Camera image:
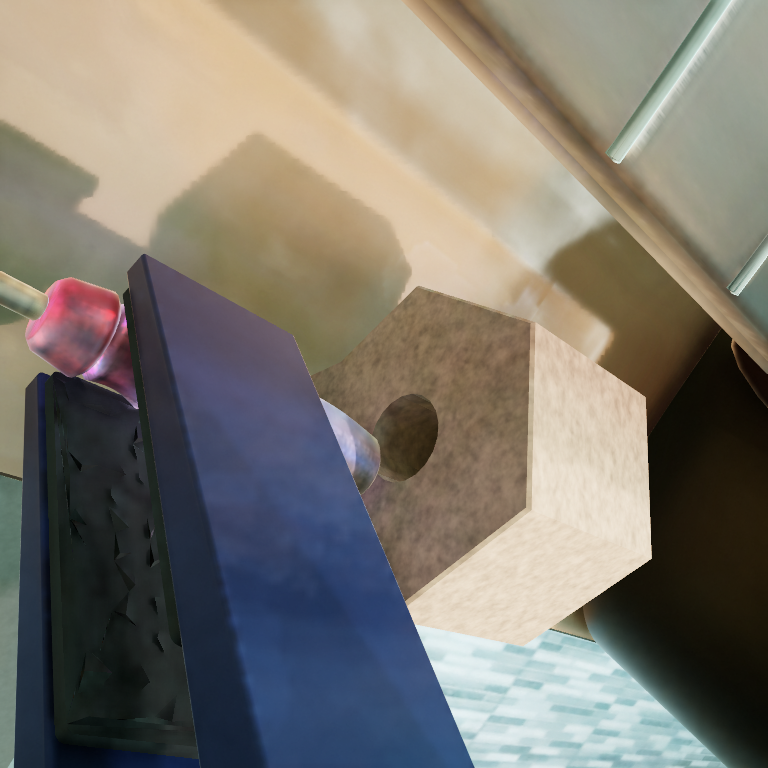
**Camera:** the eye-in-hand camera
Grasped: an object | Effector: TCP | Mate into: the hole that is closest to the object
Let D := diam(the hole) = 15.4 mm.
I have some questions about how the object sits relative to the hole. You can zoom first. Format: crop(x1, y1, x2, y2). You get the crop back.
crop(200, 330, 470, 600)
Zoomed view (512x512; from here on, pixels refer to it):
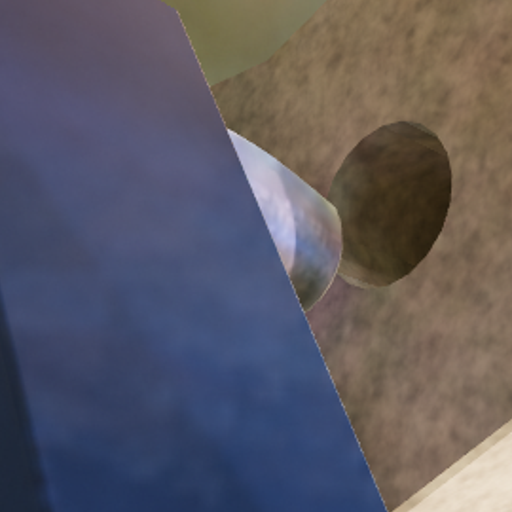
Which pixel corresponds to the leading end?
(303, 265)
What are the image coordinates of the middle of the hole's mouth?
(384, 203)
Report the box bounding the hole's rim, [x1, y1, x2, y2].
[322, 121, 452, 288]
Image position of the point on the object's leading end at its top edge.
(333, 203)
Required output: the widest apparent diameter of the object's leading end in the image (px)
137 px
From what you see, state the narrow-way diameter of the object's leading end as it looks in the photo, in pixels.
81 px
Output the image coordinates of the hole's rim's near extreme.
(444, 224)
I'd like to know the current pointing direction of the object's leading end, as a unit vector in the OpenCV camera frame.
[0.70, 0.43, 0.57]
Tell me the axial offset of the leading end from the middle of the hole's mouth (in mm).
2 mm
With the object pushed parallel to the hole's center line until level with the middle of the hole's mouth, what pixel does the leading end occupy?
(319, 271)
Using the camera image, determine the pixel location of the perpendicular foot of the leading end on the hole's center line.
(369, 196)
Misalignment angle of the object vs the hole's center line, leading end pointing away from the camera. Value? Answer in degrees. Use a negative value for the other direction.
-5
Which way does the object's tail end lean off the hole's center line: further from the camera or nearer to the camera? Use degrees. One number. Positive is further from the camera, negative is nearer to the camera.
5
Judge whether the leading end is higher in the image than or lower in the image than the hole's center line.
Lower
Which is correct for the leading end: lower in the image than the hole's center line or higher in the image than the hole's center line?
Lower
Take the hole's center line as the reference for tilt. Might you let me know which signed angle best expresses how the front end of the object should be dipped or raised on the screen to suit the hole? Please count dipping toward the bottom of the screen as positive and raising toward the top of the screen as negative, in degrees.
-5°
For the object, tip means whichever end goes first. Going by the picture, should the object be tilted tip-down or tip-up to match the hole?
tip-up
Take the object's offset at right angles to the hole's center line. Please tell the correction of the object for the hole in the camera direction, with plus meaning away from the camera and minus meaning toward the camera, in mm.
-5 mm
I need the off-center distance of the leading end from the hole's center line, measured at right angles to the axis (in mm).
9 mm
